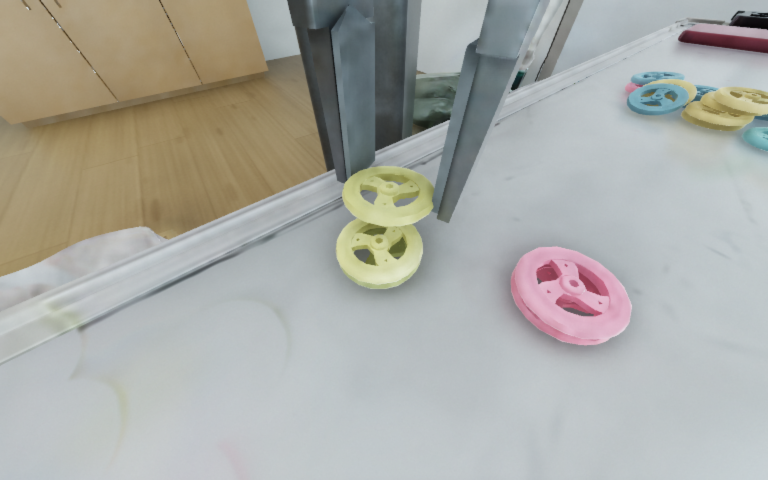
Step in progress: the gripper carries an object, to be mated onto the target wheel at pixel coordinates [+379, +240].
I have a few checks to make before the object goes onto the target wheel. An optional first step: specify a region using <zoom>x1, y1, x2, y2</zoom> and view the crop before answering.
<zoom>300, 150, 460, 310</zoom>
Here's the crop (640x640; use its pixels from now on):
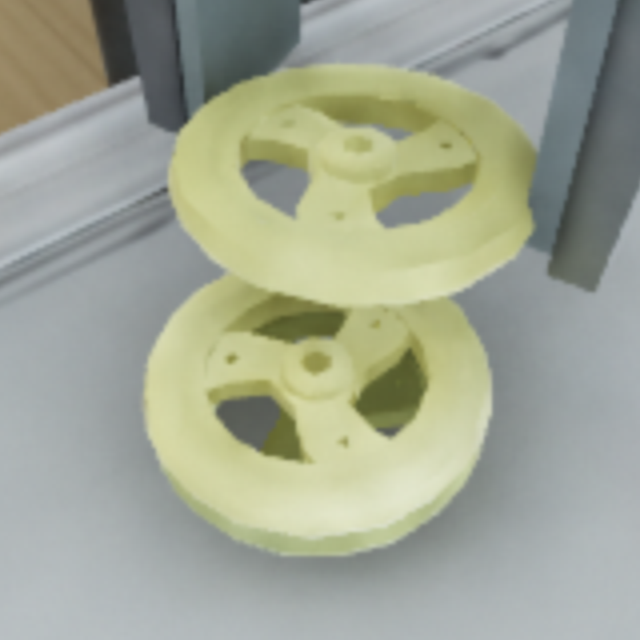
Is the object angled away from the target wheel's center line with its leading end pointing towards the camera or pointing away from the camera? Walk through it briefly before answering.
Leading end at (355, 196)
10 mm back along its center line: (361, 88)
If it were straight, that would be at (356, 93)
The difference has a component of 5.6 px away from the camera
At about 7.56 px/mm, that's 5.6 / 7.56 = 0.7 mm
Its rear end leans asin(0.7 / 10) = 4° that way, so its leading end points towards the camera
Answer: towards
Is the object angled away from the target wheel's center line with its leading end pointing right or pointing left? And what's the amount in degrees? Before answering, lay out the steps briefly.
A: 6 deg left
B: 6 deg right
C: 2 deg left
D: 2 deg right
Leading end at (355, 196)
10 mm back along its center line: (361, 88)
If it were straight, that would be at (356, 93)
The difference has a component of 5.5 px right
At about 13.08 px/mm, that's 5.5 / 13.08 = 0.4 mm
Its rear end leans asin(0.4 / 10) = 2° that way, so its leading end points left
Answer: C
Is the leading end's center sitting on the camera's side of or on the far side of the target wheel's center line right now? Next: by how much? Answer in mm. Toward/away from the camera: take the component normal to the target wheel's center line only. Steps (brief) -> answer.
Leading end at (355, 196), target wheel at (317, 362)
Gap along the axis ≈ 10.9 mm
Pushed straight on, it lands at (355, 288)
Its miss has a component of 74.1 px away from the camera
Scale that way ≈ 8.2 px/mm
Offset = 74.1 / 8.2 = 9.0 mm
Answer: far side, 9.0 mm
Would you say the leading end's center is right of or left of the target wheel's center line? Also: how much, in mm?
right, 3.5 mm
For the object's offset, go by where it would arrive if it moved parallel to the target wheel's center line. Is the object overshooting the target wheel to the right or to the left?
right
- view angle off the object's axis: 55 deg
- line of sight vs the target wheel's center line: 41 deg
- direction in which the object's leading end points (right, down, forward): [-0.03, 0.71, 0.71]
